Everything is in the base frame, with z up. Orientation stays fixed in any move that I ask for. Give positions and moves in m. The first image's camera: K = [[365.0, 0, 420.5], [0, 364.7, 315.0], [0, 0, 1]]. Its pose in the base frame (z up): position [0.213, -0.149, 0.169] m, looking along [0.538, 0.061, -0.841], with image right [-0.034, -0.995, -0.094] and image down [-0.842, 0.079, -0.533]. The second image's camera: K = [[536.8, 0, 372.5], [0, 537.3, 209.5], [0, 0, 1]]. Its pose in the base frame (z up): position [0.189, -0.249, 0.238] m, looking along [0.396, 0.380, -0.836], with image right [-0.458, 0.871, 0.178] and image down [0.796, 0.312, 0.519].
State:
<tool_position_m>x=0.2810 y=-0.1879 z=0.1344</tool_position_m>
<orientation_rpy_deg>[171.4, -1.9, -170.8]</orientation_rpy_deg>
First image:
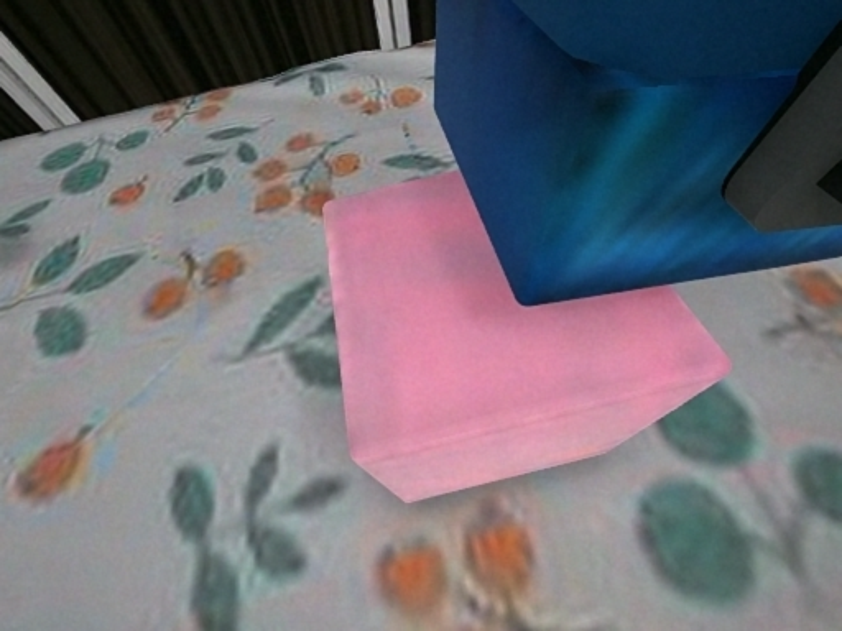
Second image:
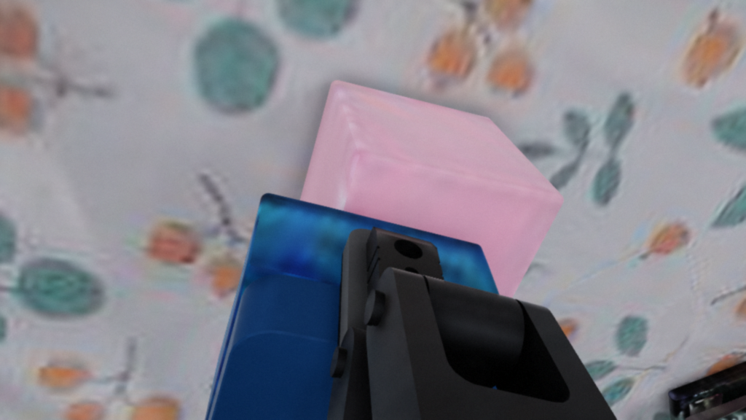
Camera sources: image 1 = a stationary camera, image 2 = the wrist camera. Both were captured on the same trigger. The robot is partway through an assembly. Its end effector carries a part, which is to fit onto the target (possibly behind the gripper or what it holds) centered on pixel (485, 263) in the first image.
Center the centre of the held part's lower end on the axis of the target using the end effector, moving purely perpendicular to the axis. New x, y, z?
x=0.2676 y=-0.1609 z=0.1344
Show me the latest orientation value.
[171.4, -1.9, -170.8]
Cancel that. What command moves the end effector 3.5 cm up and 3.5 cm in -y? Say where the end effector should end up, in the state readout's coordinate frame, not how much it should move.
x=0.2810 y=-0.2229 z=0.1694
